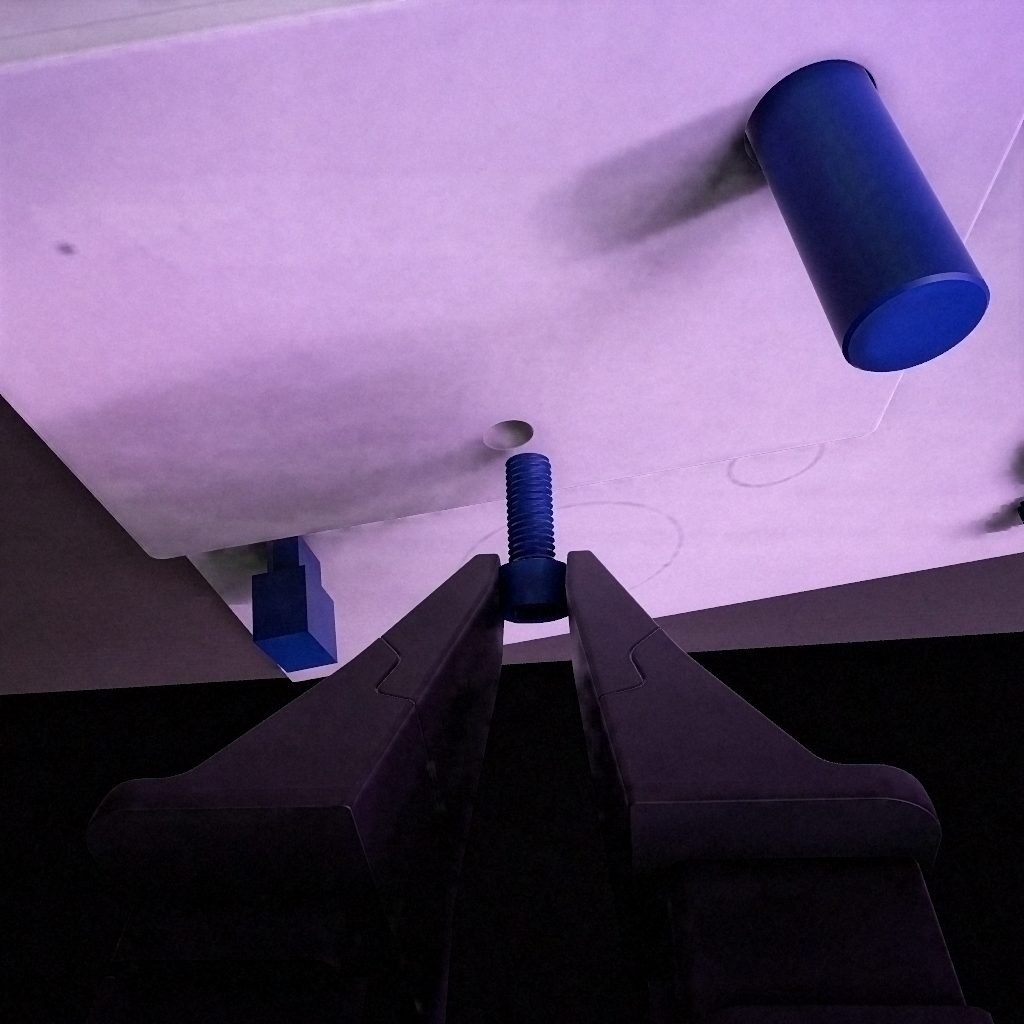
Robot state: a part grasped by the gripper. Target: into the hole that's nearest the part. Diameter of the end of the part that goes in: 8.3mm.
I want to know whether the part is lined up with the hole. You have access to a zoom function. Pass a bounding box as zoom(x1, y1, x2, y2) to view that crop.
zoom(400, 360, 670, 630)
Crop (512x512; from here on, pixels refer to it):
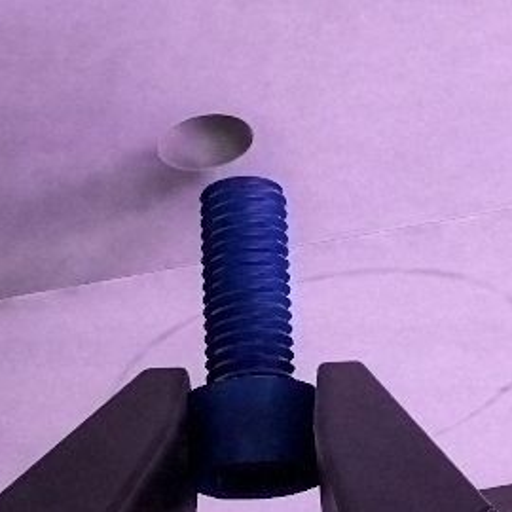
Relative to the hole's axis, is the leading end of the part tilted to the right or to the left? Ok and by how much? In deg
Right, 7°
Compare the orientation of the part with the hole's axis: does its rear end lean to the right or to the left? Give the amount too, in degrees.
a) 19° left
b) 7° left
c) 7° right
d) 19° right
b
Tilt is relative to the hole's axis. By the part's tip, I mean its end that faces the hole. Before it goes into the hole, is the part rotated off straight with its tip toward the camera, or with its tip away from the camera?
It's rotated with its tip toward the camera.
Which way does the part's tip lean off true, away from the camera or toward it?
Toward
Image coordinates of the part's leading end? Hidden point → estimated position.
(242, 194)
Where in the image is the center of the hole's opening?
(206, 143)
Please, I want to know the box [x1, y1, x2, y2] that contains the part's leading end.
[199, 175, 285, 212]
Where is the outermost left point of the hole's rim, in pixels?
(159, 153)
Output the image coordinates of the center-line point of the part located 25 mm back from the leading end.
(257, 448)
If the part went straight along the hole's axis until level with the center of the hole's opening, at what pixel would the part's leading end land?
(231, 139)
